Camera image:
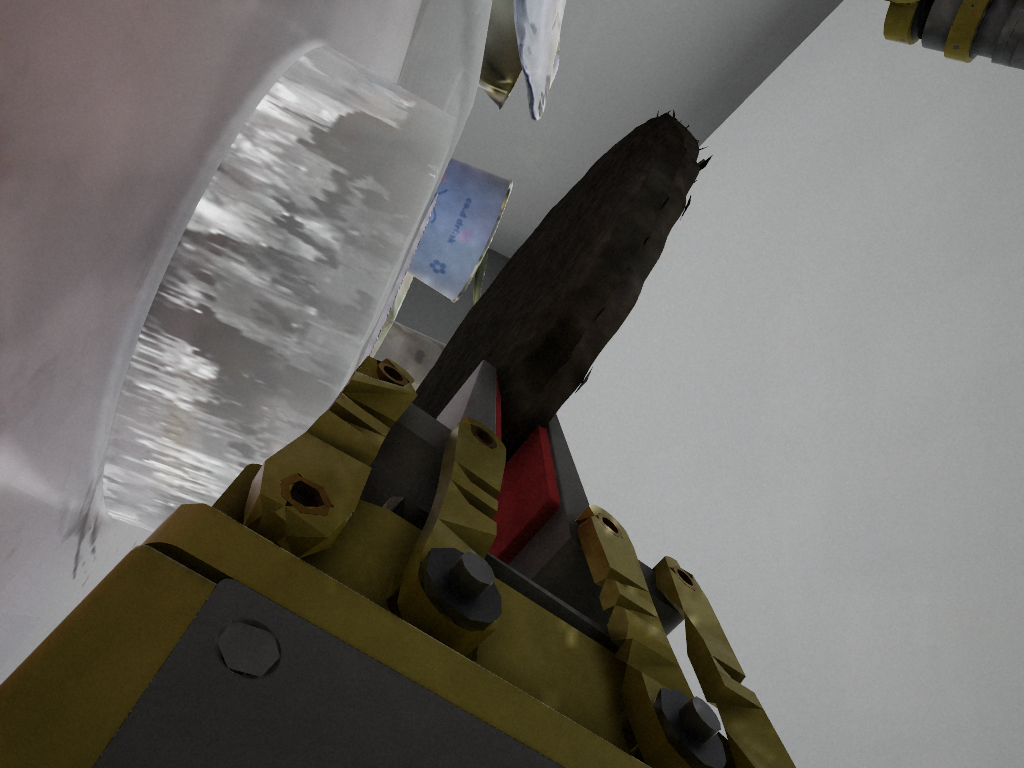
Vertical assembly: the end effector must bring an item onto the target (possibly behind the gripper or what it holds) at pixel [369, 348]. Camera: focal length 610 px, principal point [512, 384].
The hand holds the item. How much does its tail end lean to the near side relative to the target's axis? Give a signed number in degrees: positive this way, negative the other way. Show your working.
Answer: Leading end at [480, 328]
10 mm back along its center line: [499, 343]
If it were straight, that would be at [501, 338]
The difference has a component of 0.1 px to the near side
At about 0.5 px/mm, that's 0.1 / 0.5 = 0.2 mm
Its tail end leans asin(0.2 / 10) = 1° that way, so its leading end points to the far side
So: 1
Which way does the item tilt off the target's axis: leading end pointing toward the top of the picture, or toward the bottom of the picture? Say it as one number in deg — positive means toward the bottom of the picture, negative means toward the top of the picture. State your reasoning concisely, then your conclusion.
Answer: Leading end at [480, 328]
10 mm back along its center line: [499, 343]
If it were straight, that would be at [501, 338]
The difference has a component of 4.9 px toward the bottom of the picture
At about 2.39 px/mm, that's 4.9 / 2.39 = 2.1 mm
Its tail end leans asin(2.1 / 10) = 12° that way, so its leading end points toward the top of the picture
So: -12
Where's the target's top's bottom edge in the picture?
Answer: [302, 499]
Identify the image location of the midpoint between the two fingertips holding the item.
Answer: [496, 420]
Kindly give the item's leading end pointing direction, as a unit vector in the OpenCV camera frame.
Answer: [-0.79, -0.57, -0.22]
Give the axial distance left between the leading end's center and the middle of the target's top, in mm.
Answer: 37.5 mm
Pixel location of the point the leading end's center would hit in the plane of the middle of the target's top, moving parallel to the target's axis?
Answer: [395, 289]
